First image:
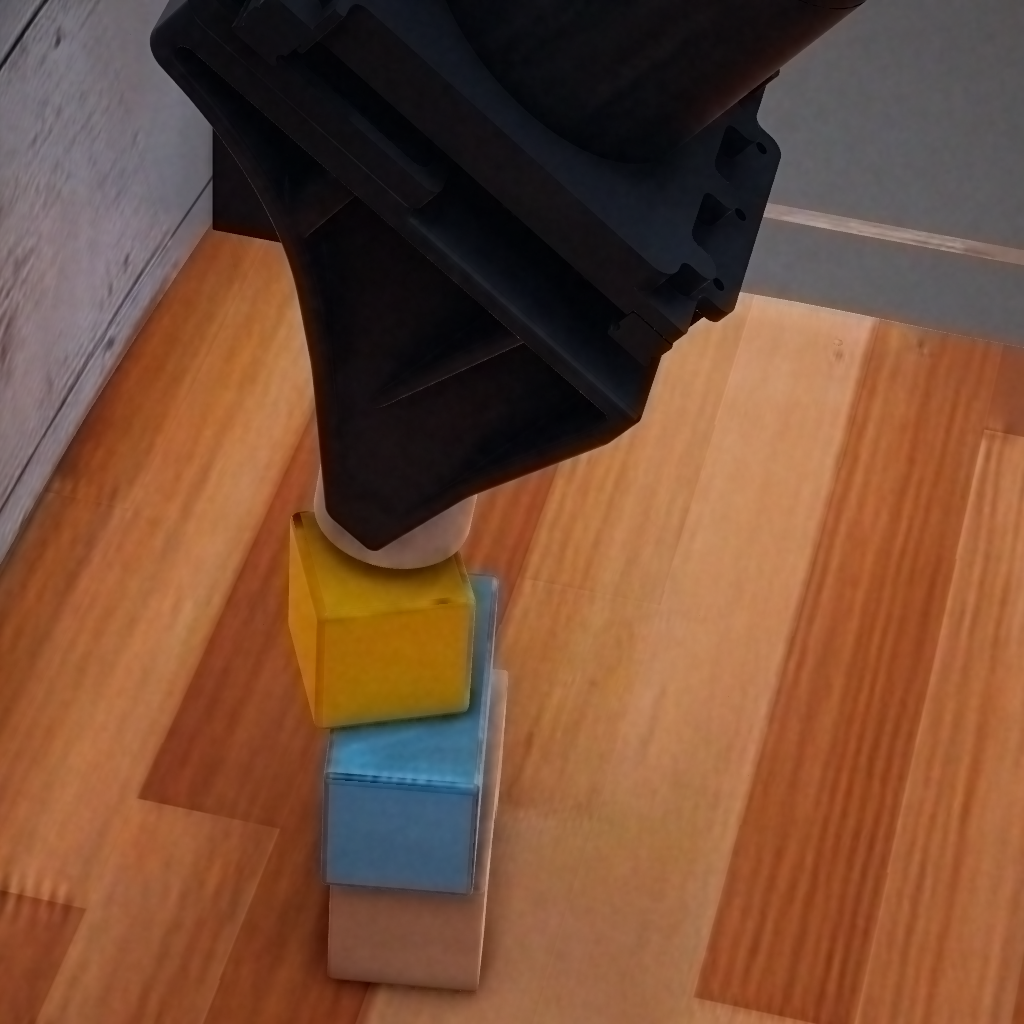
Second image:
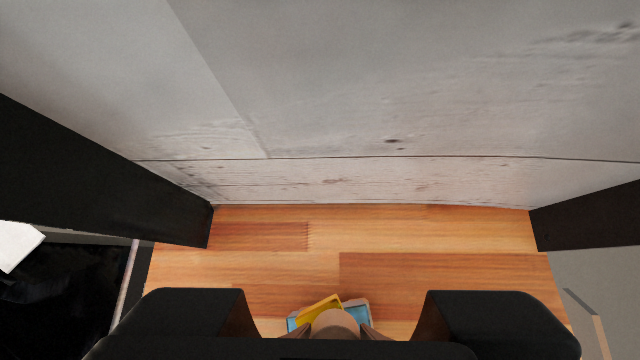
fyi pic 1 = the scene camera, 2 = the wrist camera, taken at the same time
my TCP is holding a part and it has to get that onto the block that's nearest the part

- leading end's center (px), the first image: [391, 516]
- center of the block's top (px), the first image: [382, 553]
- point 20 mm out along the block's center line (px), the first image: [385, 470]
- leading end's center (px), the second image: [335, 334]
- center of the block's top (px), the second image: [325, 332]
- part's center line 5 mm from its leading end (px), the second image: [335, 337]
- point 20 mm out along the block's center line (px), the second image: [324, 341]
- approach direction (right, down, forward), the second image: [0.06, 0.32, 0.95]
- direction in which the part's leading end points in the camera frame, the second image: [0.06, 0.20, 0.98]
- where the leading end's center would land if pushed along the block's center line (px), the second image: [335, 332]
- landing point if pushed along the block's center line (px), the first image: [390, 533]
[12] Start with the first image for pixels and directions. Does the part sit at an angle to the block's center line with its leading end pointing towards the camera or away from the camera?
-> away
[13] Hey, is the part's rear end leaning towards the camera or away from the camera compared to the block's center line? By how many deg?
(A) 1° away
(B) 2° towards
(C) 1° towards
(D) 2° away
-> B
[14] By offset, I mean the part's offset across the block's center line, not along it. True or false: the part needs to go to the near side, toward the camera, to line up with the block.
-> True
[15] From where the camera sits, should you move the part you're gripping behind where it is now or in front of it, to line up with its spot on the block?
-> In front
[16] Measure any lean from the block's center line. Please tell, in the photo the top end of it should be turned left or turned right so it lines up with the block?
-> left
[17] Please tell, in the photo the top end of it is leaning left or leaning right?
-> right
